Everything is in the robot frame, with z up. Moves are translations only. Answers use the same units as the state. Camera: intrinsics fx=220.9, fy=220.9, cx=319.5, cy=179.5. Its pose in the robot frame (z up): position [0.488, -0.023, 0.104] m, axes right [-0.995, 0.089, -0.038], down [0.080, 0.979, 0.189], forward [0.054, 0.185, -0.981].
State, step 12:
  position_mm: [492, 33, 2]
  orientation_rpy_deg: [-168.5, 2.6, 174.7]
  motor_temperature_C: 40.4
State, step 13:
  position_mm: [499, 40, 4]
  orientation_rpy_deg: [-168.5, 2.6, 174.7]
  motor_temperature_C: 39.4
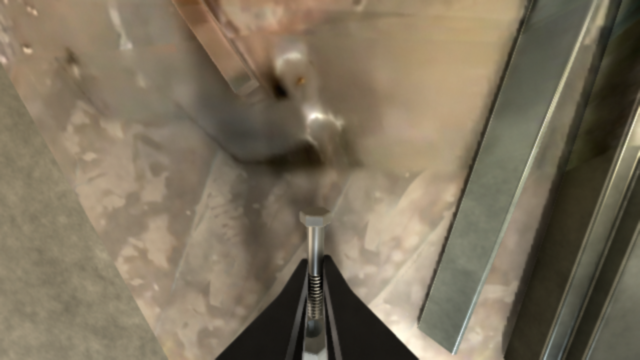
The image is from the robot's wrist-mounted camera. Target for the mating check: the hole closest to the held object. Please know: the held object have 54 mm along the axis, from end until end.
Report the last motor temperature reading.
39.4 C

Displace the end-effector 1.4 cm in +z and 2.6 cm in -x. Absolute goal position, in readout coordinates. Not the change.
[473, 40, 18]

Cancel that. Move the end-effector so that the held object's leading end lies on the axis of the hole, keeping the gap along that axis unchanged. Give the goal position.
[501, 40, 4]

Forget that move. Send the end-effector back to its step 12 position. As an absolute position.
[492, 33, 2]
